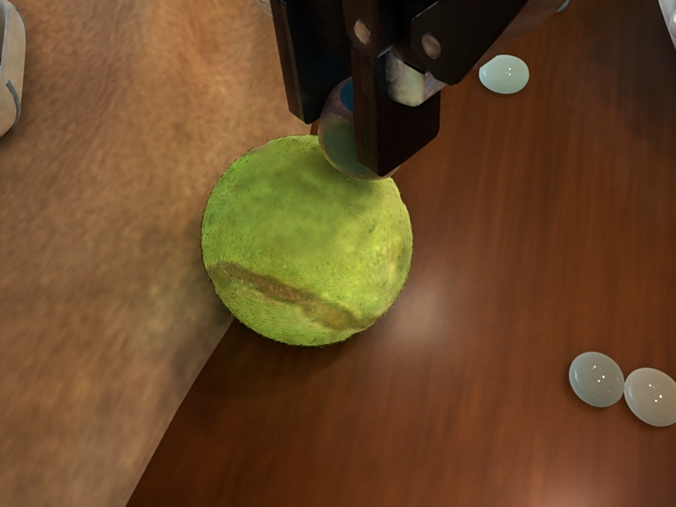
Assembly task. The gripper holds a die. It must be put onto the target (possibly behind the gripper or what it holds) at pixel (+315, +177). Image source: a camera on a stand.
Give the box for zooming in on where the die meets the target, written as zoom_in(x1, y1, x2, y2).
zoom_in(260, 30, 490, 260)
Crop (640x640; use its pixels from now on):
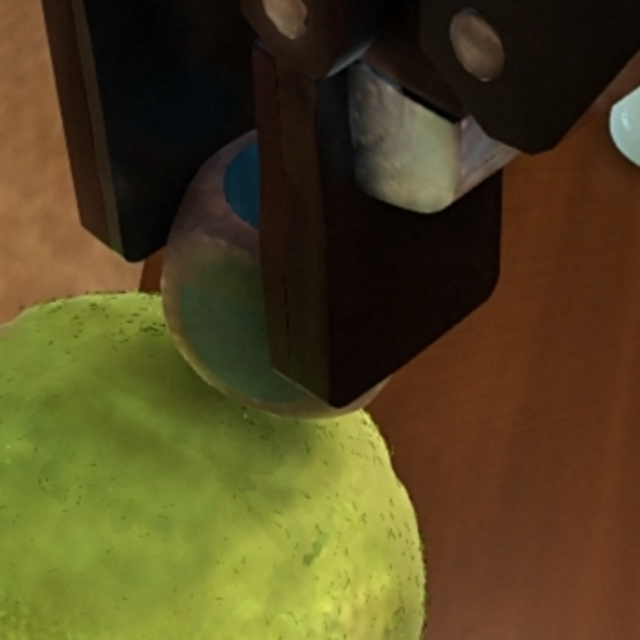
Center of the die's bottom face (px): (295, 351)

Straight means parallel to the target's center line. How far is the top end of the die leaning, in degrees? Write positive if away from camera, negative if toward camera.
+5°

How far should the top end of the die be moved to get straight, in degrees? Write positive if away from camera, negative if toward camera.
-5°
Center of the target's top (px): (155, 410)
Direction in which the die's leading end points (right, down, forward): [0.05, 0.62, 0.78]

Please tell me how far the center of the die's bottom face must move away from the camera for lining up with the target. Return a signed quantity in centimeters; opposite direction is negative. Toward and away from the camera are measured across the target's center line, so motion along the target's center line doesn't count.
-0.60

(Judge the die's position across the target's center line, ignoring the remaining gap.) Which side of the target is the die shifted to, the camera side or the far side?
The far side, 6.0 mm.
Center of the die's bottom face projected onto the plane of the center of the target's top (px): (286, 387)

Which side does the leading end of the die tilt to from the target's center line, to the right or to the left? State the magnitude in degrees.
Right, 11 degrees

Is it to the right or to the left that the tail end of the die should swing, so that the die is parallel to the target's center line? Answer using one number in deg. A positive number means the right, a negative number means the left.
11
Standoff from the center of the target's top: 0.56 cm
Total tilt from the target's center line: 12 degrees
